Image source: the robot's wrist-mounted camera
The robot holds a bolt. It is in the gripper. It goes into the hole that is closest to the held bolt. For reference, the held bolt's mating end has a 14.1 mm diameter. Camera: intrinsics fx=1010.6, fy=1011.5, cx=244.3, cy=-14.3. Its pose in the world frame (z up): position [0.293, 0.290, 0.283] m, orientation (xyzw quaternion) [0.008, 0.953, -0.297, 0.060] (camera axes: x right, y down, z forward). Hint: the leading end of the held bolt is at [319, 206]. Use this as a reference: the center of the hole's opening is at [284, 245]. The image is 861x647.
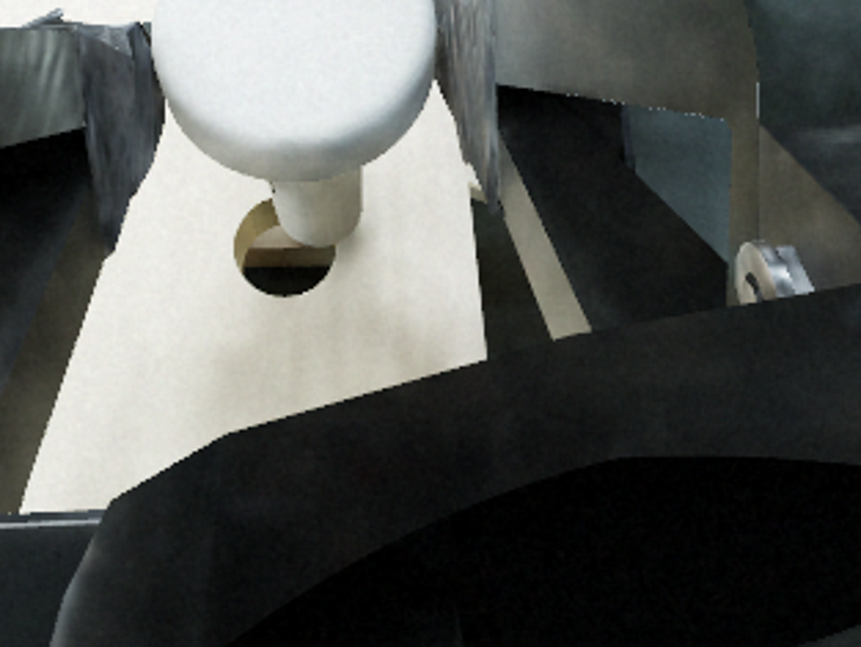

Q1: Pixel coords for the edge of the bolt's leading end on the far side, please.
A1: [311, 168]
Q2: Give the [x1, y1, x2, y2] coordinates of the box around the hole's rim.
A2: [233, 196, 336, 296]
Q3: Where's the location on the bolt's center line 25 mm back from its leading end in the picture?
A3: [308, 135]
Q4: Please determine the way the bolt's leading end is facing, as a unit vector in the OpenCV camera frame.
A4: [0.12, 0.58, 0.81]
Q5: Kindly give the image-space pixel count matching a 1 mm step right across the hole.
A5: 6.3
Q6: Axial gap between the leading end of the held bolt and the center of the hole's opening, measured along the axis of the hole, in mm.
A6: 1 mm
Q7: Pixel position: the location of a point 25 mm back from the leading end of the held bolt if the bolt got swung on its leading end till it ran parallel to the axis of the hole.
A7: [308, 137]
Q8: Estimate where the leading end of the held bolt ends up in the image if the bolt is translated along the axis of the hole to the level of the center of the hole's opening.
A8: [319, 208]
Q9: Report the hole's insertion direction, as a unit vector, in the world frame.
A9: [0.00, 0.00, -1.00]
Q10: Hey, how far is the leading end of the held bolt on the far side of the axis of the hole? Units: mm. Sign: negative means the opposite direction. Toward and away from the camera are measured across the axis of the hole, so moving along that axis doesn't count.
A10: +5
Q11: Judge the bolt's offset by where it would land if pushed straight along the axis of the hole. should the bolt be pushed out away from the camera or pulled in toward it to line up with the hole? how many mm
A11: pulled in toward the camera, 5 mm
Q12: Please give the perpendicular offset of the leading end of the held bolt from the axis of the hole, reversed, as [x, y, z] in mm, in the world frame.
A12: [5.7, 5.9, 0.0]
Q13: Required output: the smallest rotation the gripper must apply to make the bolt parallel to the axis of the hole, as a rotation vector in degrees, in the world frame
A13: [-1, 0, 0]
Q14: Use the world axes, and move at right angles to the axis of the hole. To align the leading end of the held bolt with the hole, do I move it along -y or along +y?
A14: +y
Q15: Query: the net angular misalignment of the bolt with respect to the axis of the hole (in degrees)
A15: 1.0
